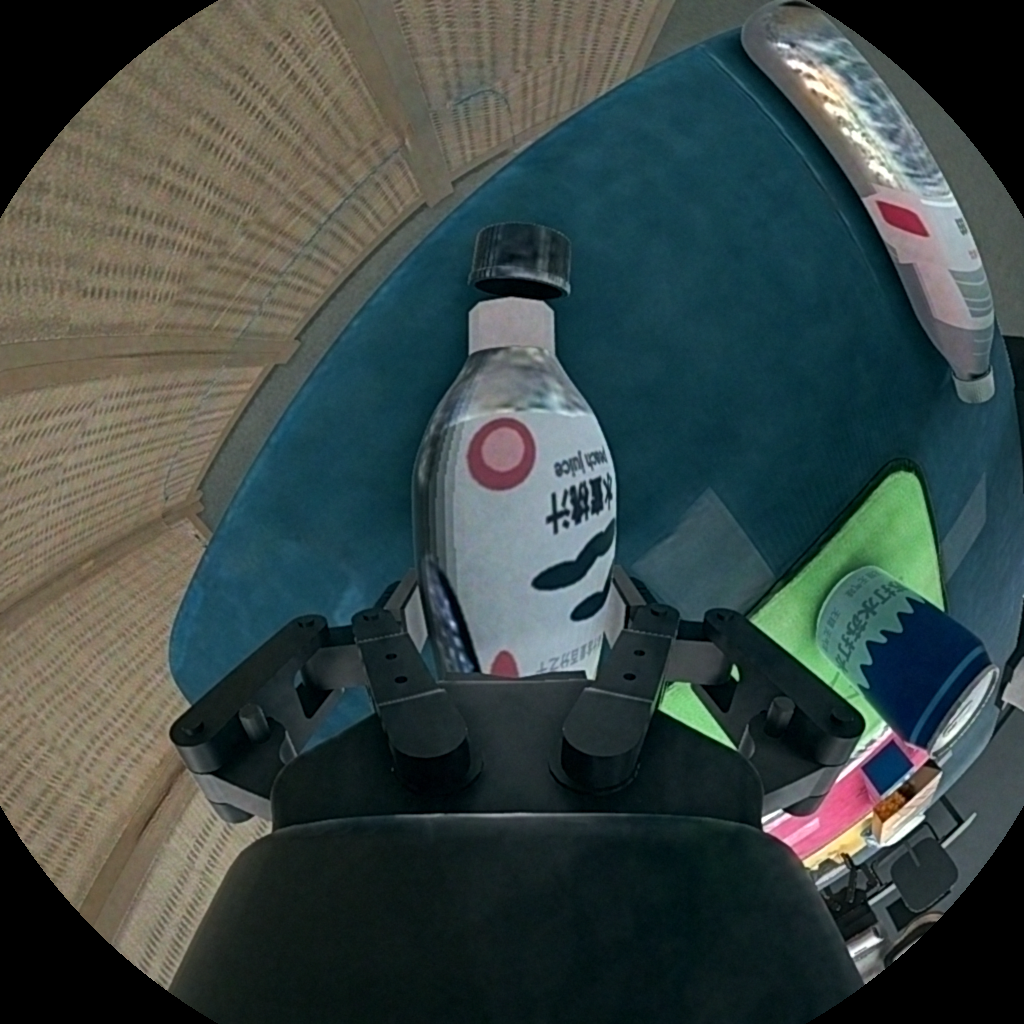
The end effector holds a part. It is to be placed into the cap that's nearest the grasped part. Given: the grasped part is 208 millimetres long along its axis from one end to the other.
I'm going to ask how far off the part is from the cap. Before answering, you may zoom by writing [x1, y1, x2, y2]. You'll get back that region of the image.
[340, 240, 720, 620]
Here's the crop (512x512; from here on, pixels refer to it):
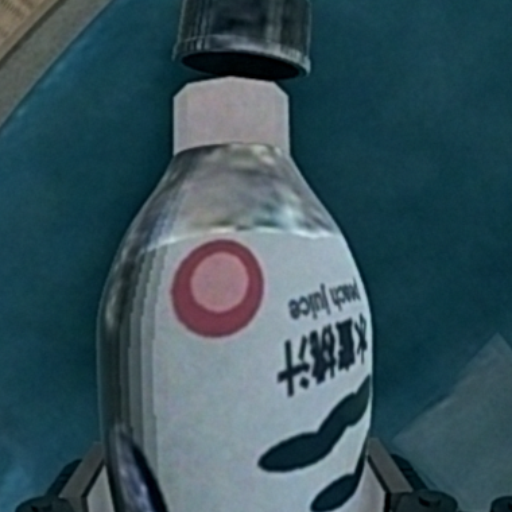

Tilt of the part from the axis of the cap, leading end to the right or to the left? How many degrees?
left, 7°

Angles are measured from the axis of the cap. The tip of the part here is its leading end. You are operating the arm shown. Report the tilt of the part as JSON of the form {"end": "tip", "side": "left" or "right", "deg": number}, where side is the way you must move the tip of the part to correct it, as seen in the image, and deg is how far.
{"end": "tip", "side": "right", "deg": 7}

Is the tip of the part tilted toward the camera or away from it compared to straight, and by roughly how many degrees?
Away from the camera, 8°

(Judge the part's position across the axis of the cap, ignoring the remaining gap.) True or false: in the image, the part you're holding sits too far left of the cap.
True

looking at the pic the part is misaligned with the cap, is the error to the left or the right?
to the left

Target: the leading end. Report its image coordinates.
(230, 95)

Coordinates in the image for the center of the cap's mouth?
(240, 66)

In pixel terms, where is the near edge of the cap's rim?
(242, 51)

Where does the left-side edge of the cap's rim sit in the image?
(180, 61)

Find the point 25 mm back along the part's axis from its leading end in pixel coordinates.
(232, 192)

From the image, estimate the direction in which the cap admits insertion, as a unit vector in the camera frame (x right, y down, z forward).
[0.11, -0.95, -0.30]

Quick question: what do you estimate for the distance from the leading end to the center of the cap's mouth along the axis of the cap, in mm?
7.5 mm

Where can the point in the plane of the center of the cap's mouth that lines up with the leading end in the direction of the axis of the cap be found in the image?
(234, 67)

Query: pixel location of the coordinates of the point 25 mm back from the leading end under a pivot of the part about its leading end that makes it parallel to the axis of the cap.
(220, 192)
